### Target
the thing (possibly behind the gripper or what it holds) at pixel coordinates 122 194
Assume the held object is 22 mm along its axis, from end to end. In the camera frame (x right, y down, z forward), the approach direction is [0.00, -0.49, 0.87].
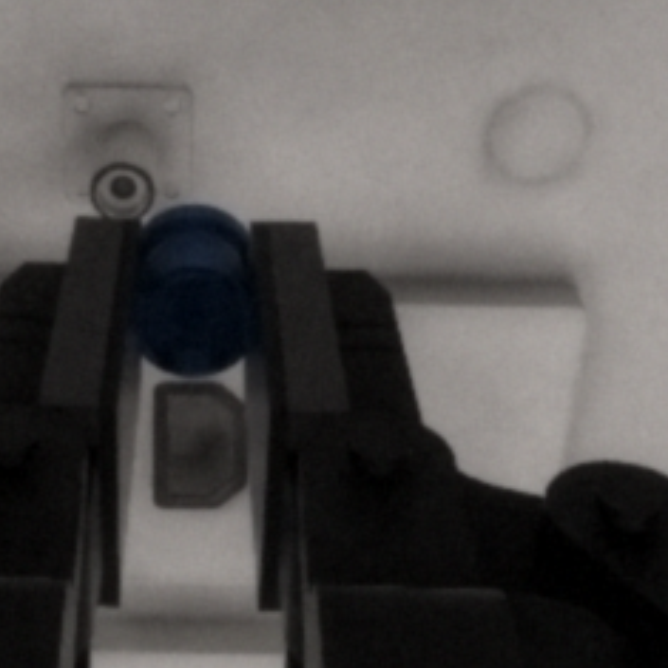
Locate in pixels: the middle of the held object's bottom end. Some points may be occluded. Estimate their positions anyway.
(193, 259)
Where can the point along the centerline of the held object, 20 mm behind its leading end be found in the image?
(192, 349)
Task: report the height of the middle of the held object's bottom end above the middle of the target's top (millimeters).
25 mm
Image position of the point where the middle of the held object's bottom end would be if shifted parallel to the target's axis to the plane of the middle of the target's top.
(194, 172)
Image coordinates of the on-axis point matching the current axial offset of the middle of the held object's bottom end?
(112, 284)
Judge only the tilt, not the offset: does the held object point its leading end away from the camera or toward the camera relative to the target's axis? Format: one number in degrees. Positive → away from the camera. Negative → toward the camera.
0.2
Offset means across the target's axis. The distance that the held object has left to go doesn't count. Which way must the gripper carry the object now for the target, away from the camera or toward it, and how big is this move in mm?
Away from the camera, 4 mm.
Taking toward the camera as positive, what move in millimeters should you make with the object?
-4 mm
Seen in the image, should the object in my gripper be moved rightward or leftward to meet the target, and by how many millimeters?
Leftward, 9 mm
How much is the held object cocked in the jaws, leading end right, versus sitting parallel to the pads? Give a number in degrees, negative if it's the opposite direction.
0.0
